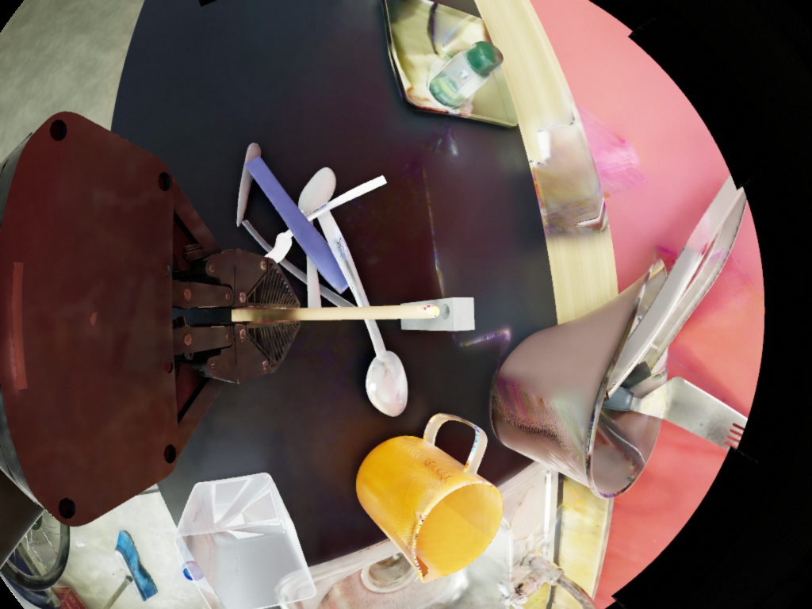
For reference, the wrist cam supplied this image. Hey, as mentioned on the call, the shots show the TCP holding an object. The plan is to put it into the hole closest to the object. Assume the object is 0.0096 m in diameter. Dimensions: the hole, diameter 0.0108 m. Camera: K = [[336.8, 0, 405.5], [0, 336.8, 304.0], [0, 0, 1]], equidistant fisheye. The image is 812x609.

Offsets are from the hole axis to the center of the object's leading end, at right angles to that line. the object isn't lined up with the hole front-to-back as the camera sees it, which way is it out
back, away from the camera
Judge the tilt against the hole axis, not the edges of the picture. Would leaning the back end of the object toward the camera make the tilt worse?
No
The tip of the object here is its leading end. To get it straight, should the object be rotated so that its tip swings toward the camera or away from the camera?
Away from the camera
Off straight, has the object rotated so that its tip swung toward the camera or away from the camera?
Toward the camera
